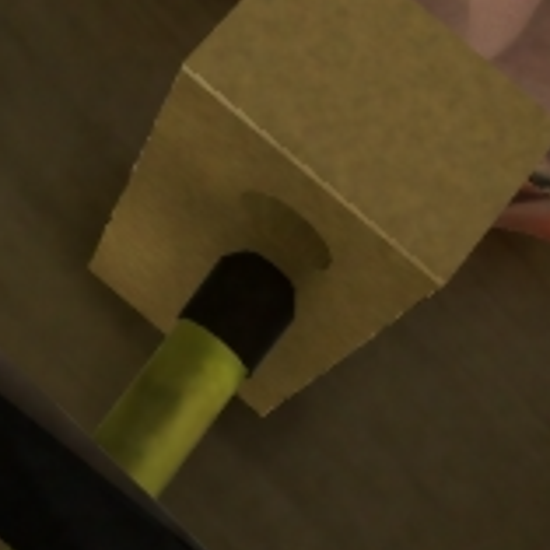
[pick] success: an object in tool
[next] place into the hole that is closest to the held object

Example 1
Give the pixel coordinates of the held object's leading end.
[270, 271]
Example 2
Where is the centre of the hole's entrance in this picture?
[286, 229]
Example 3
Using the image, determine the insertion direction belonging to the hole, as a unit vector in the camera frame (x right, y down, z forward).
[0.62, -0.71, 0.35]
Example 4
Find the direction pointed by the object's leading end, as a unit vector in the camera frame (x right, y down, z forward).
[0.63, -0.73, 0.26]
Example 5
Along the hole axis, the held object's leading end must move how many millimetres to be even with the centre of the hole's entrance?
3 mm
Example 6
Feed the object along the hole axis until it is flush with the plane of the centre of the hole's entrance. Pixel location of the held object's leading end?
[284, 255]
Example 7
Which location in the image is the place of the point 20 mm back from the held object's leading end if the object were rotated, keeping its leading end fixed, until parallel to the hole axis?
[182, 377]
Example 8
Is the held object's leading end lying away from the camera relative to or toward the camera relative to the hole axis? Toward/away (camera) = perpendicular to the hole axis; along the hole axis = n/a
away
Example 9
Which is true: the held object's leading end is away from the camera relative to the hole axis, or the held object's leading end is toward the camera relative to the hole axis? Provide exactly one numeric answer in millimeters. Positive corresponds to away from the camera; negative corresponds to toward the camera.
7
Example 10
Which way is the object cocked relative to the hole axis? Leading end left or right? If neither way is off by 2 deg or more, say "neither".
neither
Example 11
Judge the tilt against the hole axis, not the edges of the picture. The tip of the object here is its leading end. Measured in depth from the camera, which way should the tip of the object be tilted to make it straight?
Away from the camera
